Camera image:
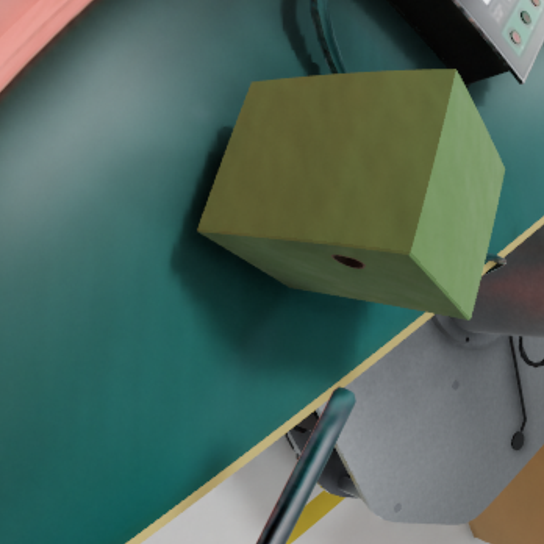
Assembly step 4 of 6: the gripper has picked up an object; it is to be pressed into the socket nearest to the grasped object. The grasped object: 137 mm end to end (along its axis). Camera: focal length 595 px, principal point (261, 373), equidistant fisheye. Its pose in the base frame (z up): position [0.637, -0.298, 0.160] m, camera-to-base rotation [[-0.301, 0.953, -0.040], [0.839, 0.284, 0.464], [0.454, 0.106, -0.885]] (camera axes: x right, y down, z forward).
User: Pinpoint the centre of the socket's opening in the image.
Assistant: (348, 261)

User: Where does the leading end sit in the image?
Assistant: (347, 391)

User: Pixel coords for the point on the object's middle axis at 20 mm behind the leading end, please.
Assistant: (306, 474)

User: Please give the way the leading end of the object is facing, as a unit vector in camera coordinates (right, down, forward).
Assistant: [0.45, -0.88, 0.17]

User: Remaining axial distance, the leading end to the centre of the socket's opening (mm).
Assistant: 28.0 mm

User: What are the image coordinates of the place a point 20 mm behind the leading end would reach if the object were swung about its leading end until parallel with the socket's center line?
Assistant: (319, 479)

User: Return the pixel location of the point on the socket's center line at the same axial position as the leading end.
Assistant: (311, 380)

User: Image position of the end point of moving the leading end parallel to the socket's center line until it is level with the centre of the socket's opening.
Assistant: (383, 269)

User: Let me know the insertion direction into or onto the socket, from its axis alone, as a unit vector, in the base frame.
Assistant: [-1.00, 0.00, 0.00]

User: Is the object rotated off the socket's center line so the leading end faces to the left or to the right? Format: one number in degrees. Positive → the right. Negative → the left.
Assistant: 9

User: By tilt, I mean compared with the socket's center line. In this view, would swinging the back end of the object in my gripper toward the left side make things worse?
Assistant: Yes

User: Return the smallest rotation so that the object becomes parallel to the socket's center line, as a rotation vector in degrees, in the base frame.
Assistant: [0, 2, 12]

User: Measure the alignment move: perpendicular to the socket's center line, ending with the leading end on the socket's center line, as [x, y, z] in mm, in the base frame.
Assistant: [0.0, -5.4, -6.4]

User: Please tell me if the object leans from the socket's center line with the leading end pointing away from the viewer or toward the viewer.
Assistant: away

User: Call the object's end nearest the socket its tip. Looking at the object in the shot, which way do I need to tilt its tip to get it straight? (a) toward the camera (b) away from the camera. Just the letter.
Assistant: a

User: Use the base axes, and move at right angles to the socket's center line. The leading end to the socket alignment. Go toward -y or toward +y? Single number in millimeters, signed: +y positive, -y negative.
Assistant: -5.4
